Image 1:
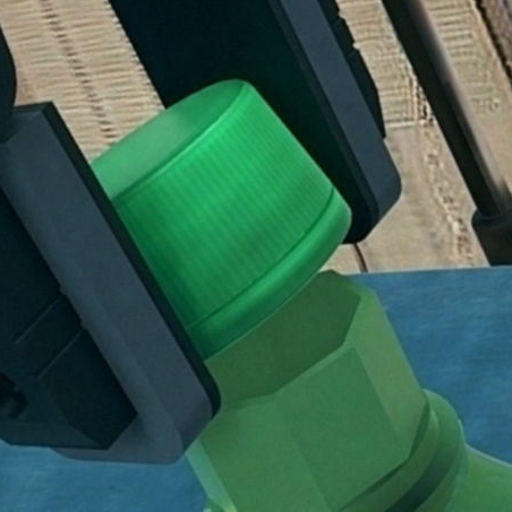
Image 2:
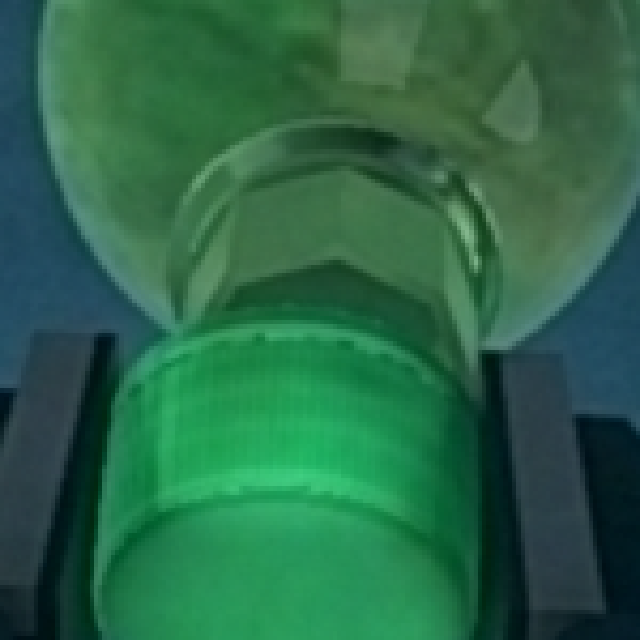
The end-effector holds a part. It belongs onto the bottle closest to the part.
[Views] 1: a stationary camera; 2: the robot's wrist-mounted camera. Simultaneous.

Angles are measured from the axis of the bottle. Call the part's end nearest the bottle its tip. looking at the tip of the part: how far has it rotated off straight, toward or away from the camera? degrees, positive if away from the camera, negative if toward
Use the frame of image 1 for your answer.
-10°
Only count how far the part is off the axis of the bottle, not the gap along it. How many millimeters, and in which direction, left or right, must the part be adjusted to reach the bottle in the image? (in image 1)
1 mm, right
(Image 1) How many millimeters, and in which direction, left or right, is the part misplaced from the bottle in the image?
1 mm, left
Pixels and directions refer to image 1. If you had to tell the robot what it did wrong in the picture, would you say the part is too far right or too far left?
I'd say it's too far left.
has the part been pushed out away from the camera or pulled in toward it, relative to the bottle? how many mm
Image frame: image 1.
pushed out away from the camera, 4 mm
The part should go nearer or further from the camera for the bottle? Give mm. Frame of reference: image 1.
Nearer, 4 mm.
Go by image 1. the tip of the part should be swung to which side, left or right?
left
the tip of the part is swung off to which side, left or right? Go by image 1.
right
